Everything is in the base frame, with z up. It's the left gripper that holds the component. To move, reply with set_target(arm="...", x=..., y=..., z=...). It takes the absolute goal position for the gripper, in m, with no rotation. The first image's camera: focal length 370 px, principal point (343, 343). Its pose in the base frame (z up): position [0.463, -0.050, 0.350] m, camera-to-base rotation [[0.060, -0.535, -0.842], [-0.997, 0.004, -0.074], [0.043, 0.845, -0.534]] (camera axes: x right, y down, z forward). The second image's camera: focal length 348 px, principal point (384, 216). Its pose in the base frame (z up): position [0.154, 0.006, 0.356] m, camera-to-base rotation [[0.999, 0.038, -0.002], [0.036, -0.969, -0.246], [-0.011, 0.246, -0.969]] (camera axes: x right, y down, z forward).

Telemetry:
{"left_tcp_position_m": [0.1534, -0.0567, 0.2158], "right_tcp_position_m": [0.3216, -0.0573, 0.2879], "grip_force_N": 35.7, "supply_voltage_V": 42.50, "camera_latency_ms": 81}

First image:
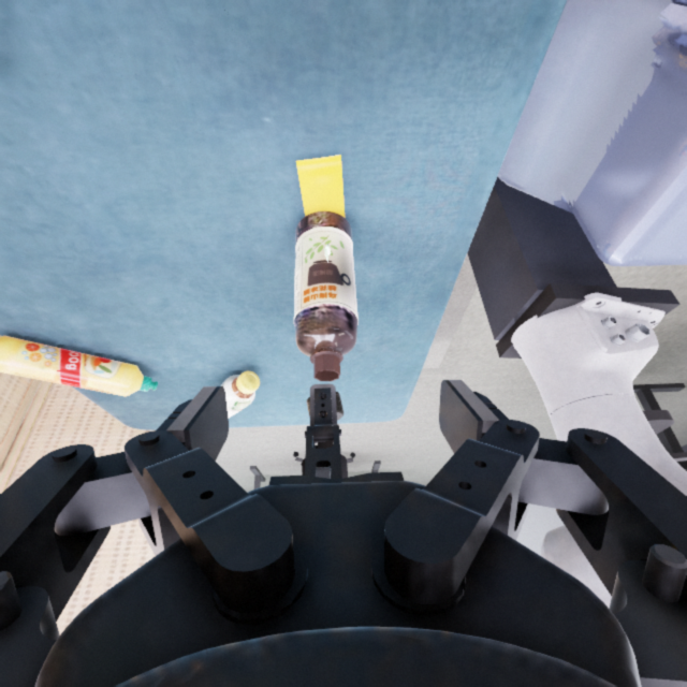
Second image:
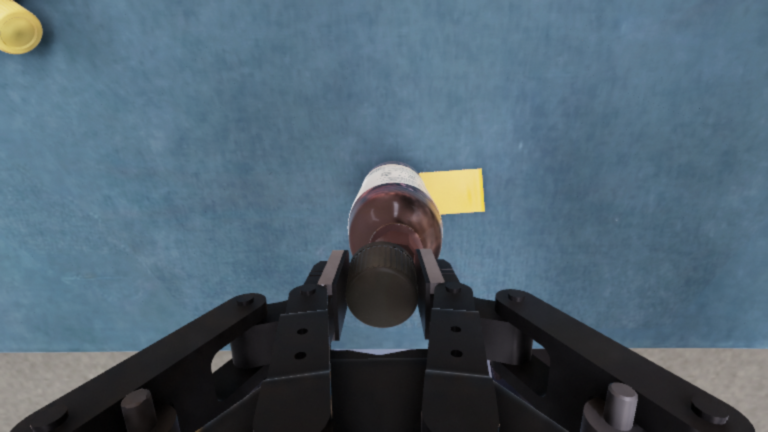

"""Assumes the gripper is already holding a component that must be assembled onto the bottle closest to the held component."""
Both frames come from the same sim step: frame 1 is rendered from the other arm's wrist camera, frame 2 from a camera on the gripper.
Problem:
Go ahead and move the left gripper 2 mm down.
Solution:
set_target(arm="left", x=0.1534, y=-0.0567, z=0.2138)
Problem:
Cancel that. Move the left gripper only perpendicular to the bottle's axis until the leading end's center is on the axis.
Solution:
set_target(arm="left", x=0.1600, y=-0.0603, z=0.2158)
